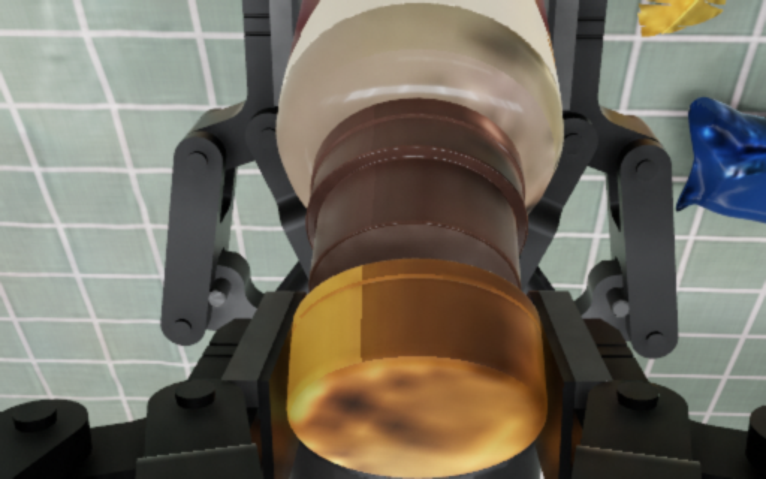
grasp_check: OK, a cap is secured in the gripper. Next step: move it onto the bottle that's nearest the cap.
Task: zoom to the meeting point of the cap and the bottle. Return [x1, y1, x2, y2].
[240, 139, 580, 479]
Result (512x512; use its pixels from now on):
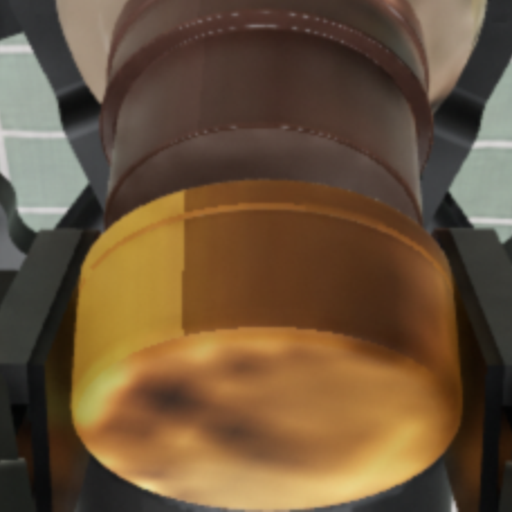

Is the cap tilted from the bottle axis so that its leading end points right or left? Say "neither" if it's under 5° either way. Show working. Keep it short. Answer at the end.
Leading end at [264, 292]
10 mm back along its center line: [265, 375]
If it were straight, that would be at [263, 370]
The difference has a component of 1.9 px right
At about 9.8 px/mm, that's 1.9 / 9.8 = 0.2 mm
Its back end leans asin(0.2 / 10) = 1° that way, so its leading end points left
Answer: neither

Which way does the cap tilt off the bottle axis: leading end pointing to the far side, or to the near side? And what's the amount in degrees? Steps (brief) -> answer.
If it were straight, the cap would be seen about 52° from end-on
It's seen about 57° from end-on
Its back end leans 57 - 52 = 5° to the far side, so its leading end points to the near side
Answer: Near side, 5°

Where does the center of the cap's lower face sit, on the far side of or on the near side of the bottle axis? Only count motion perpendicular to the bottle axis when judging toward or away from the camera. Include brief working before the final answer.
Leading end at [264, 292], bottle at [262, 239]
Gap along the axis ≈ 4.8 mm
Pushed straight on, it lands at [265, 258]
Its miss has a component of 19.0 px to the far side
Scale that way ≈ 5.98 px/mm
Offset = 19.0 / 5.98 = 3.2 mm
Answer: Far side

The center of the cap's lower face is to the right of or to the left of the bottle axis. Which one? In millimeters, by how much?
Right, 0.4 mm

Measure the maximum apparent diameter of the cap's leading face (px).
372 px

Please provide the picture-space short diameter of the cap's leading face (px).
206 px

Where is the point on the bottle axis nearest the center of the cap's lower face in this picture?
[261, 273]
